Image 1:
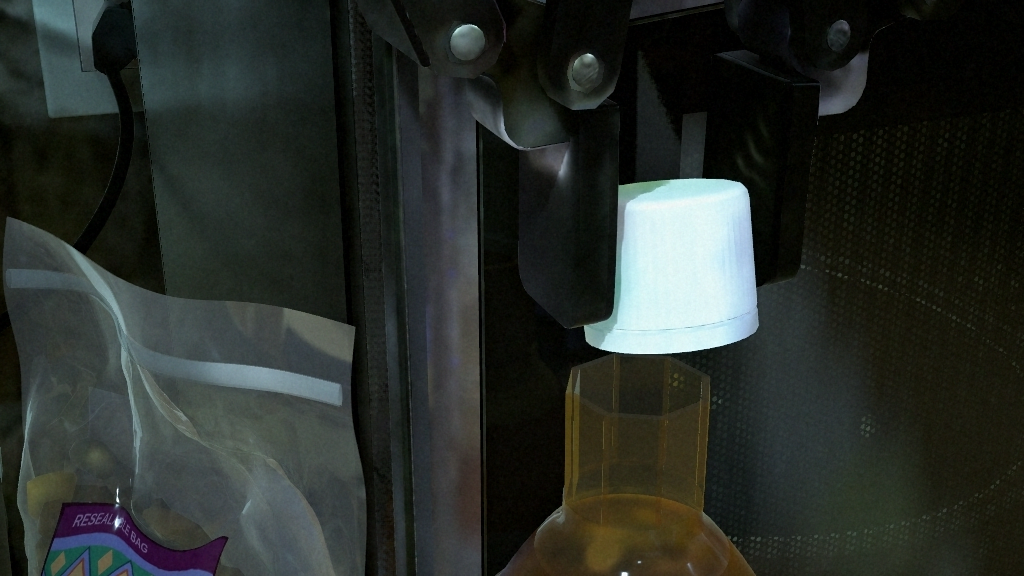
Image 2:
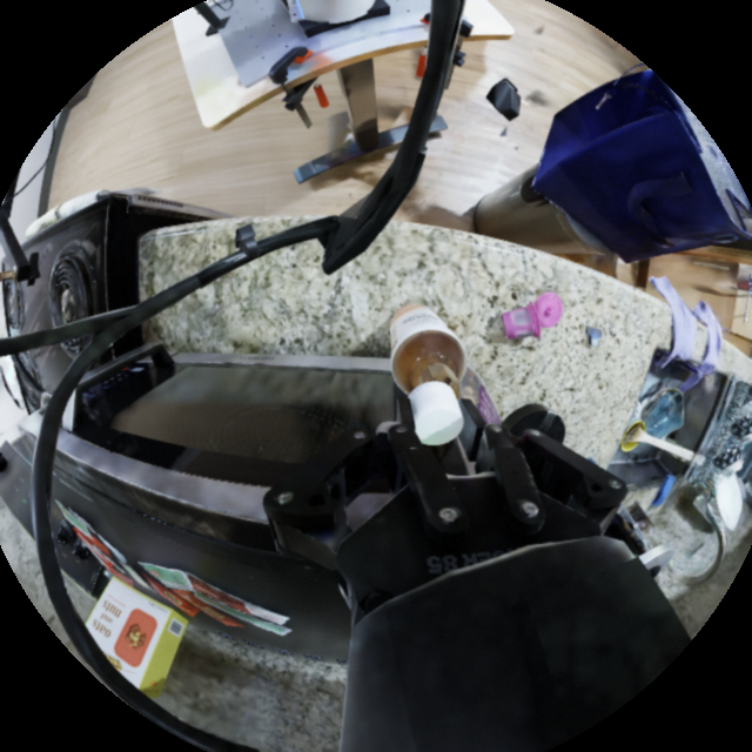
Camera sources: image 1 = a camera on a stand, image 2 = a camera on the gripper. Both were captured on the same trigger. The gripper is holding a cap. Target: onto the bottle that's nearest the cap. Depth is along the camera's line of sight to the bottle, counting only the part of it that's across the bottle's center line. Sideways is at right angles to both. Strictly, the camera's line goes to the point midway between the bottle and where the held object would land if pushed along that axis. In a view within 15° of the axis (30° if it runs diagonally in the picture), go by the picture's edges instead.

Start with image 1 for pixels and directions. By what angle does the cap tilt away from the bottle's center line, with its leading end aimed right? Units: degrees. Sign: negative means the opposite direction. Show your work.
Leading end at (670, 331)
20 mm back along its center line: (661, 217)
If it were straight, that would be at (676, 222)
The difference has a component of 14.2 px left
At about 5.99 px/mm, that's 14.2 / 5.99 = 2.4 mm
Its back end leans asin(2.4 / 20) = 7° that way, so its leading end points right
=> +7

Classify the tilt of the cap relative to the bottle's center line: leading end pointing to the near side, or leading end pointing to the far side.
Near side

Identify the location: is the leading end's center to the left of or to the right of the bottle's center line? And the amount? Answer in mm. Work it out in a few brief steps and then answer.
Leading end at (670, 331), bottle at (638, 384)
Gap along the axis ≈ 7.1 mm
Pushed straight on, it lands at (669, 368)
Its miss has a component of 30.2 px right
Scale that way ≈ 5.82 px/mm
Offset = 30.2 / 5.82 = 5.2 mm
=> Right, 5.2 mm

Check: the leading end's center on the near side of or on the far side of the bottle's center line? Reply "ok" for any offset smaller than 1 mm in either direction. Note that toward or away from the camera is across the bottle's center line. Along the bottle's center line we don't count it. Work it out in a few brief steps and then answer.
Image 1: leading end at (670, 331), bottle at (638, 384)
Image 2: leading end at (431, 401), bottle at (442, 392)
Let g be the gap along the axis, d the offset away from image 1's camera, and s the offset to the right in image 1
s ≈ 5.2 mm
In image 1 it looks 9.4 mm out along the axis: 0.89 g + 0.45 d - 0.01 s = 9.4
In image 2 it looks -8.4 mm across the axis (right is positive): -0.86 d - 0.51 s = -8.4
Solving: g = 7.2 mm, d = 6.7 mm
=> Far side
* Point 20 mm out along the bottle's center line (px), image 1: (642, 275)
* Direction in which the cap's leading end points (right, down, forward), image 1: [0.10, 0.98, 0.19]
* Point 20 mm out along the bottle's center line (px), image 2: (448, 407)
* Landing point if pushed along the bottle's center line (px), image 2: (429, 396)
